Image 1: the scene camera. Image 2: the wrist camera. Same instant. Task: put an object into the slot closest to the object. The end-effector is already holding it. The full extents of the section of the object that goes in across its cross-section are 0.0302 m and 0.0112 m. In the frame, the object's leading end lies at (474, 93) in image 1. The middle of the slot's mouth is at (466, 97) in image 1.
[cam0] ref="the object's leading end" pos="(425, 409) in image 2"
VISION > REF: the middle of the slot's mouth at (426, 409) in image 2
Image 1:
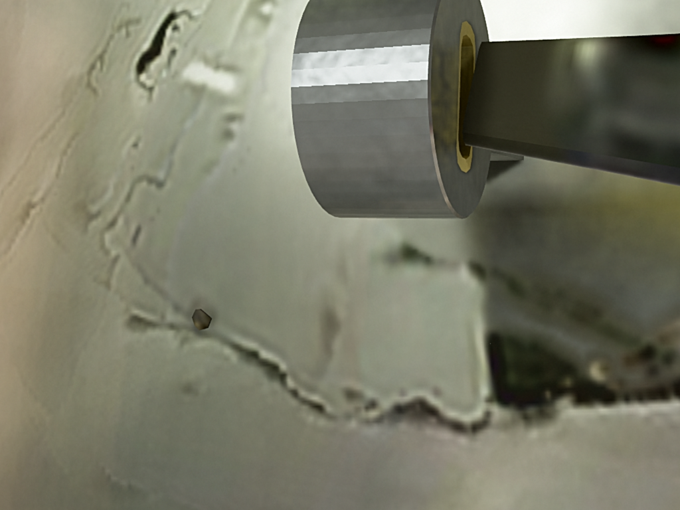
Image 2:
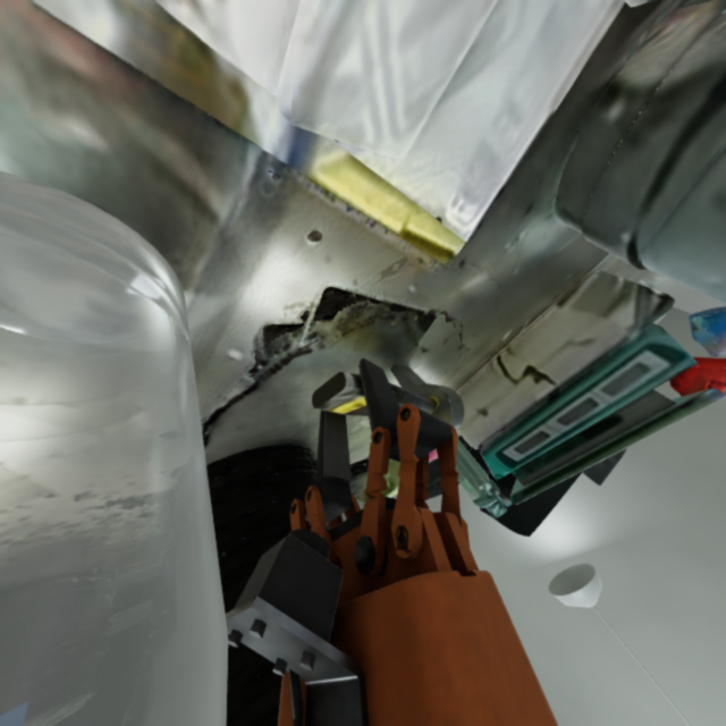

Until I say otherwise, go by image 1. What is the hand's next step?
Swing the object's back end 7° up in the image, pivoting on its leading end. Roll it 16° counterclockwise, as seen from its back end. Shift the object 0.8 mm down in the image. Then guide it straight in.
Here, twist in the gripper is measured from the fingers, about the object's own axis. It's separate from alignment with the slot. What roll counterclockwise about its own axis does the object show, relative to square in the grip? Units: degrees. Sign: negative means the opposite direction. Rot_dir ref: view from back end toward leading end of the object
-11
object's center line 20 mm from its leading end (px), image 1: (552, 99)
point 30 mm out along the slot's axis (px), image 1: (585, 91)
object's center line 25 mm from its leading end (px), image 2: (414, 407)
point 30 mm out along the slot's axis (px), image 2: (412, 409)
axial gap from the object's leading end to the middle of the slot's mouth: 2.2 mm
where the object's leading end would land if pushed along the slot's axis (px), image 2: (425, 409)
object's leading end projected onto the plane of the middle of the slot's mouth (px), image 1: (466, 94)
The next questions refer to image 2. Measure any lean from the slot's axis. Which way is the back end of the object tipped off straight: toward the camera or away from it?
The back end is tipped toward the camera.
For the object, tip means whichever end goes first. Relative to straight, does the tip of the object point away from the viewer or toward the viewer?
away
